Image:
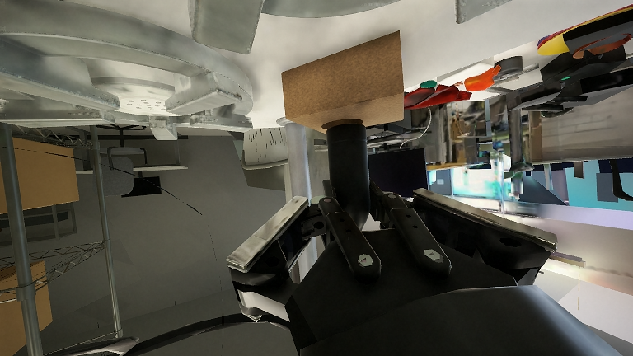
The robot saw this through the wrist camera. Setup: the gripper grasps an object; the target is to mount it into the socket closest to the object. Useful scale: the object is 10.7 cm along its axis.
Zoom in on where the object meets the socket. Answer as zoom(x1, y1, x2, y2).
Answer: zoom(260, 100, 410, 250)
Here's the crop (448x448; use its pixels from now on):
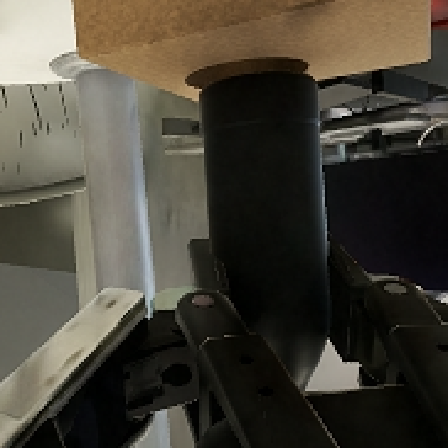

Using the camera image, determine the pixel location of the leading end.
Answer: (256, 84)

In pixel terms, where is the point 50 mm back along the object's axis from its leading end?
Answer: (269, 268)

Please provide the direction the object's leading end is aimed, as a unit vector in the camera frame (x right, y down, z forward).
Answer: [-0.07, -1.00, -0.02]

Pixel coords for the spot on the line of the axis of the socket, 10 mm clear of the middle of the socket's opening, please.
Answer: (249, 111)

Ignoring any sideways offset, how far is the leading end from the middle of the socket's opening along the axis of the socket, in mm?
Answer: 3.8 mm

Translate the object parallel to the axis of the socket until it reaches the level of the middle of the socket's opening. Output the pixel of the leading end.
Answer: (255, 70)

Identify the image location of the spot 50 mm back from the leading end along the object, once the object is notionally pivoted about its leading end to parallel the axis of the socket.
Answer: (272, 268)

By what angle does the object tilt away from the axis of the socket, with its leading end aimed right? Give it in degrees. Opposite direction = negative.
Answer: 1

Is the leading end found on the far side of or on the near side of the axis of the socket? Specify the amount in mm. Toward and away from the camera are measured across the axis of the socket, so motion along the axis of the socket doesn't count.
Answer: Can't tell exactly from this view: somewhere between 8.0 mm to the near side and 6.0 mm to the far side. I'd look again from closer, or from another side.

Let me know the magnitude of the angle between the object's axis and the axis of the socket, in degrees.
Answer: 2 degrees
